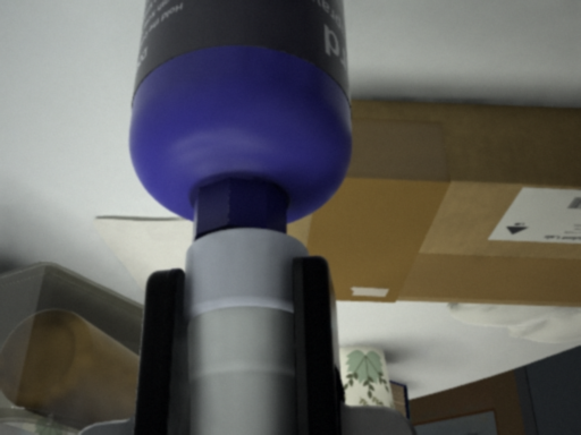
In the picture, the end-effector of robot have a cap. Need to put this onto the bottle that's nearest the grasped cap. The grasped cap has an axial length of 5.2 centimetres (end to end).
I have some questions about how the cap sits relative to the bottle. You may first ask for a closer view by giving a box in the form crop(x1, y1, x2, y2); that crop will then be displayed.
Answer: crop(90, 75, 450, 435)
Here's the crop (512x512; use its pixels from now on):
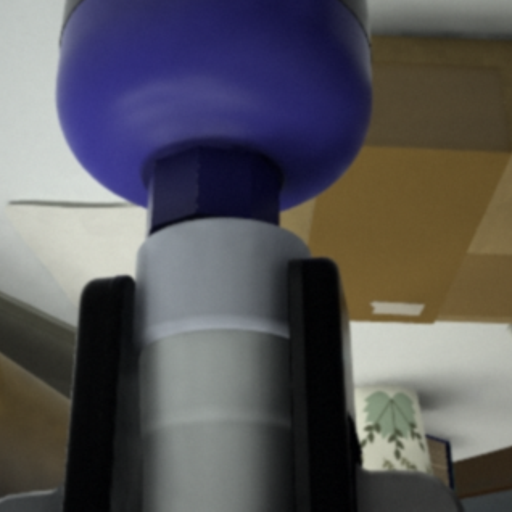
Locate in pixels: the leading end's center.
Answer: (224, 256)
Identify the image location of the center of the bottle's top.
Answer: (211, 245)
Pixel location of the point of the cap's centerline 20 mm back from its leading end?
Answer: (223, 393)
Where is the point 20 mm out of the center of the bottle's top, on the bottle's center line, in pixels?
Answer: (208, 379)
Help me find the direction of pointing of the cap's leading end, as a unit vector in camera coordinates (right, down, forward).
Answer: [-0.02, -0.88, 0.47]
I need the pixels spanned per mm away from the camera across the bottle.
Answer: 3.1
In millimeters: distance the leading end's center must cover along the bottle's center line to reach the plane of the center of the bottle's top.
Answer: 1.9 mm
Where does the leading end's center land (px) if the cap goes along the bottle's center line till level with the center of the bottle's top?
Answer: (224, 244)
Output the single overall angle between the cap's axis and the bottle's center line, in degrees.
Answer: 1
